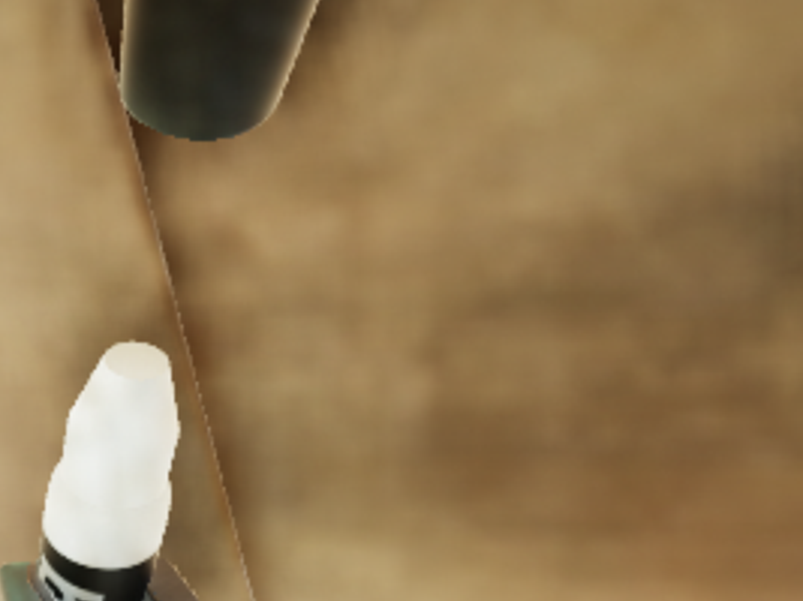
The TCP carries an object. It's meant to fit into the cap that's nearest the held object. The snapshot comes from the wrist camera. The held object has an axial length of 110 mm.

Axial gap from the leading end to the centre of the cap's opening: 33.2 mm
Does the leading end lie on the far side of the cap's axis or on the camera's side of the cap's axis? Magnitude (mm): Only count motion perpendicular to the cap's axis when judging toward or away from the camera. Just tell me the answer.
2.9 mm to the camera's side
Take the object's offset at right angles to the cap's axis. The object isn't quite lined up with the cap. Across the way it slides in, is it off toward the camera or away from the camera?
toward
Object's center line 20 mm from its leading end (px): [111, 481]
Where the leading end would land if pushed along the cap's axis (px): [193, 108]
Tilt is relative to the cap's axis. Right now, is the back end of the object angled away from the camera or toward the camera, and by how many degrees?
Toward the camera, 9.6 degrees
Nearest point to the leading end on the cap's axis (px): [140, 344]
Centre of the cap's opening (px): [197, 91]
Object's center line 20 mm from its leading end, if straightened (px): [112, 464]
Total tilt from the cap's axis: 9.7°
